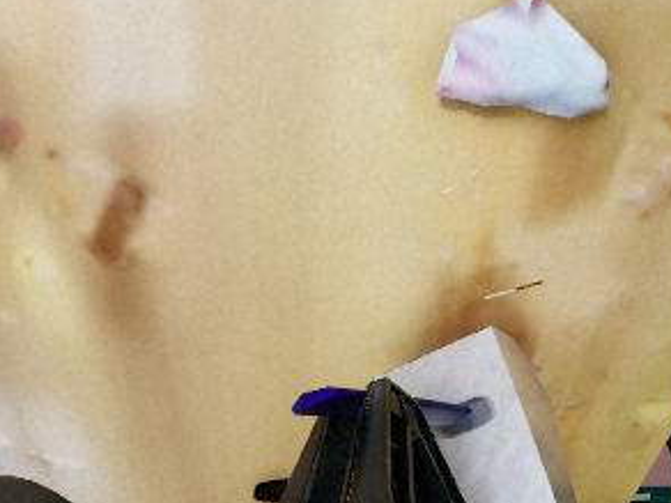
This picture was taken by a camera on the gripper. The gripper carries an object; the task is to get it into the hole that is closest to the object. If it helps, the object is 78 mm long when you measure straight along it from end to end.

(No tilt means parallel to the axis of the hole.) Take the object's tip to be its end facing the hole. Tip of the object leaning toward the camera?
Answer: Yes
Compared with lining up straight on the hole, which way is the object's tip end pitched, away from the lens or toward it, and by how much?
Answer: Toward the lens, 3°
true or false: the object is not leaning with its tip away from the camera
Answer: true
